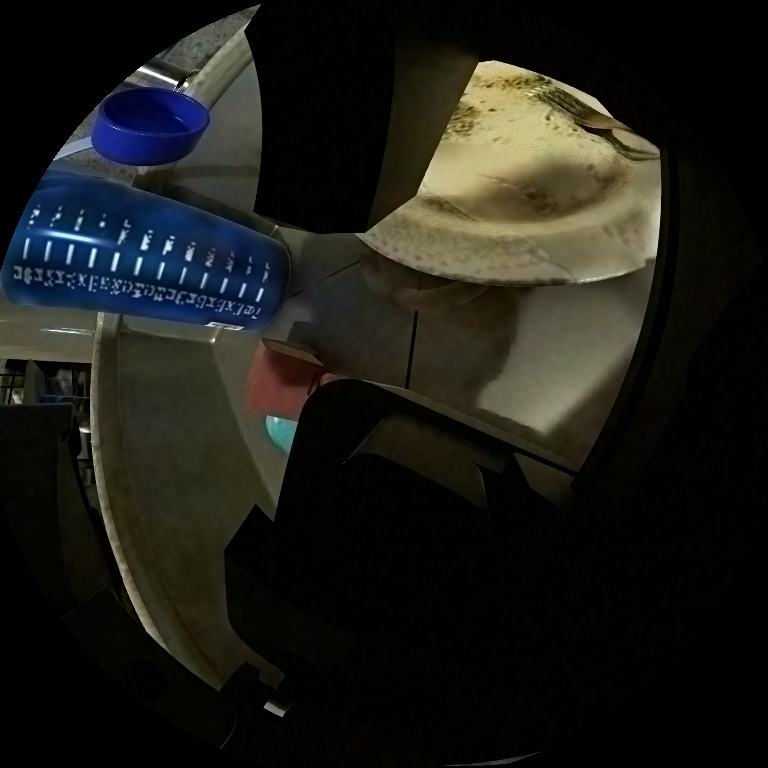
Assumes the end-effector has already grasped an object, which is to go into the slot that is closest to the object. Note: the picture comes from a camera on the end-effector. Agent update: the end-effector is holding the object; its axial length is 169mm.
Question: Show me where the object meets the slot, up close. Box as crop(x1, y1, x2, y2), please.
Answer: crop(290, 330, 390, 430)
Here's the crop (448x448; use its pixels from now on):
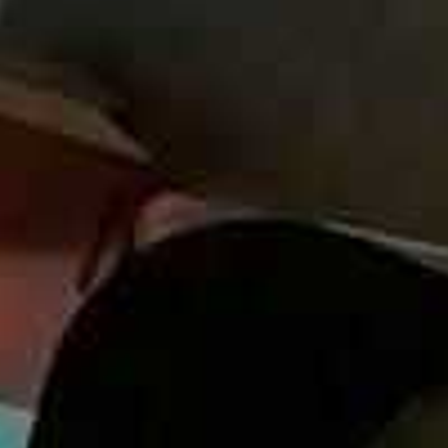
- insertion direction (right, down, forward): [-0.49, -0.34, 0.80]
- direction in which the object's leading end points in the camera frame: [-0.60, -0.42, 0.68]
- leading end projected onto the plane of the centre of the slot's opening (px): [125, 199]
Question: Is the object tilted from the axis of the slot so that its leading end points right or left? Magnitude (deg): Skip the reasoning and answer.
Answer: left, 7°
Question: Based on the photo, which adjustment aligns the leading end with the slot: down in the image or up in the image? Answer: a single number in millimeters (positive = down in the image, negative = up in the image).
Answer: 6.0
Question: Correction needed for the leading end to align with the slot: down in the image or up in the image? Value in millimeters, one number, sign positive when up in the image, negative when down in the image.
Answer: -6.0
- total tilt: 10°
